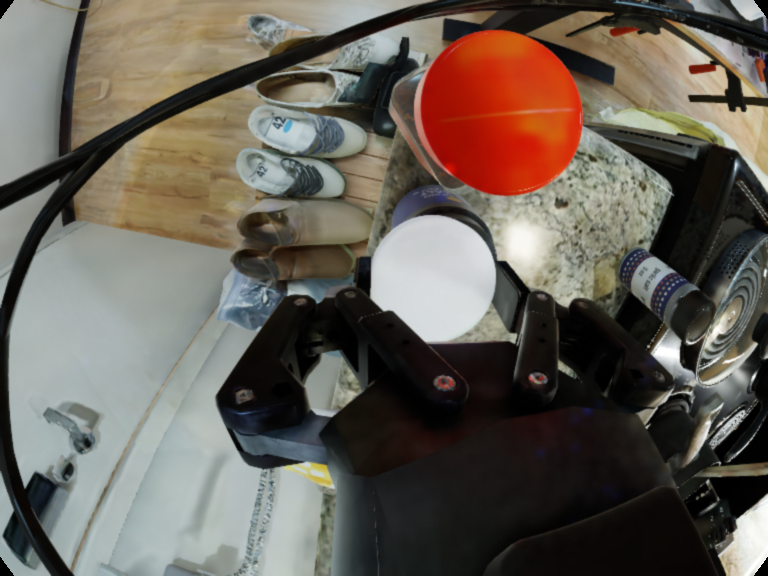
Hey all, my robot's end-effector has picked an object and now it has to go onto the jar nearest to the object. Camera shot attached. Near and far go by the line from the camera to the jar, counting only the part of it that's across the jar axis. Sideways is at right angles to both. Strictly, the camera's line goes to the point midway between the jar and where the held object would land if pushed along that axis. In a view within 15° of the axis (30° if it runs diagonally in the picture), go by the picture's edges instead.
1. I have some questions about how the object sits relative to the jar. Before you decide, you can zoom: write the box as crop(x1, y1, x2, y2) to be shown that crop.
crop(270, 110, 540, 380)
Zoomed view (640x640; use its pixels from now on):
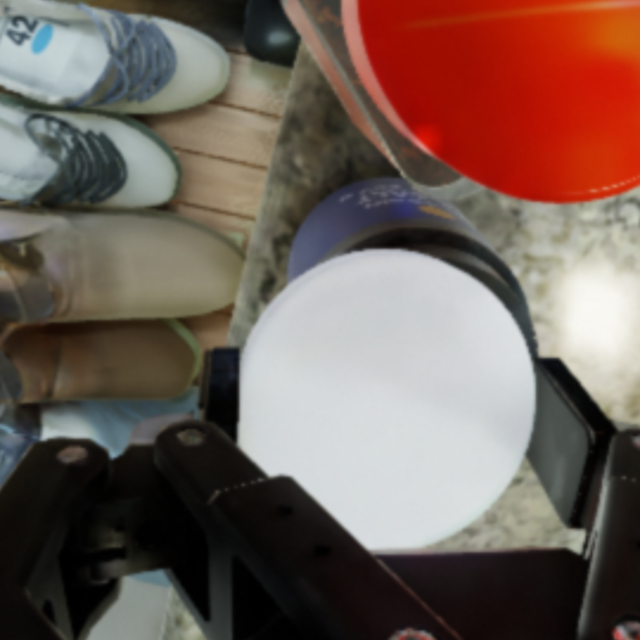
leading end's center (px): (382, 398)
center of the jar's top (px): (426, 374)
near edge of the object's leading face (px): (325, 260)
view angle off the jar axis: 28°
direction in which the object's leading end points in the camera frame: [-0.02, -0.28, 0.96]
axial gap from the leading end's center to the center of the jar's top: 14.4 mm
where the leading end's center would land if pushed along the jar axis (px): (374, 370)
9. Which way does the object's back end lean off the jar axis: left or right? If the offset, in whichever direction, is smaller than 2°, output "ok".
right
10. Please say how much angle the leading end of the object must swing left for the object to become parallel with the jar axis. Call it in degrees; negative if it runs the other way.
-6
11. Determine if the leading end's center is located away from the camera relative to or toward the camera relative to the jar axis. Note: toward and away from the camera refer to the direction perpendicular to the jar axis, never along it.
toward
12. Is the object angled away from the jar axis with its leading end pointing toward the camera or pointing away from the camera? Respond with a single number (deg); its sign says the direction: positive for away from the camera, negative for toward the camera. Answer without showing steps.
+12
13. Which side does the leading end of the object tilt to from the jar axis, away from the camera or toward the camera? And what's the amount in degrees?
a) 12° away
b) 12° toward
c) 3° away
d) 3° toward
a
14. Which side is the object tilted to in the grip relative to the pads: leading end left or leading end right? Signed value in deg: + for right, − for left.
0
